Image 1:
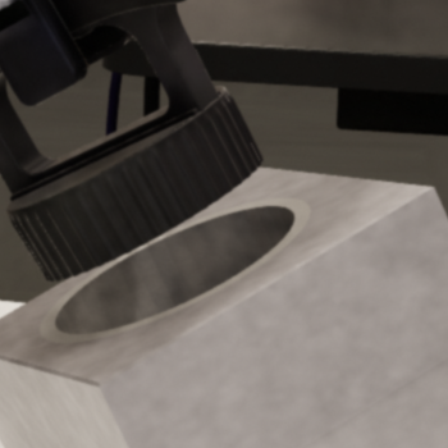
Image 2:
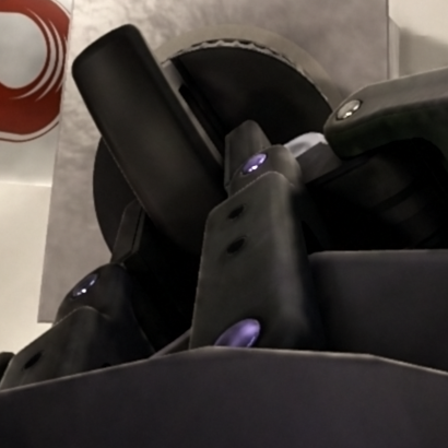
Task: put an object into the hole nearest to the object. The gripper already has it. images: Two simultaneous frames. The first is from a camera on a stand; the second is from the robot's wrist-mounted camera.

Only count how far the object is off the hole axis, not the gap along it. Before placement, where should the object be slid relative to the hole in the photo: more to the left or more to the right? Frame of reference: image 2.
It should be slid more to the right.
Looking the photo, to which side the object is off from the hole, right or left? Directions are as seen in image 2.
Left
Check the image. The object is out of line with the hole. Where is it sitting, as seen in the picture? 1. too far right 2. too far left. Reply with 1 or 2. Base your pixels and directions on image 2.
2
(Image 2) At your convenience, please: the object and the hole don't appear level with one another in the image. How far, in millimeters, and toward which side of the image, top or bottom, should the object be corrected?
Toward the bottom, 0.9 mm
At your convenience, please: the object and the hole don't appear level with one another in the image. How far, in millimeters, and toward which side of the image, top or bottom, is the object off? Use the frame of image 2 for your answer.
Toward the top, 0.9 mm
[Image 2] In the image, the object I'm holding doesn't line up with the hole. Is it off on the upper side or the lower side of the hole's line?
upper
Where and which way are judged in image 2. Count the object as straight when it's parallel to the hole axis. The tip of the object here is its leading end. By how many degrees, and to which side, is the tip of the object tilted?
2° to the left
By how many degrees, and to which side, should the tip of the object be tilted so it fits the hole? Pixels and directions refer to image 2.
2° to the right
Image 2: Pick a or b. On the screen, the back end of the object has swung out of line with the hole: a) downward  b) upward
a
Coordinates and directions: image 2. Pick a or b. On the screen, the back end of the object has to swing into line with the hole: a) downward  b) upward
b
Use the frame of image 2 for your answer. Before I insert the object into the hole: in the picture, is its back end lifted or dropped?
Dropped
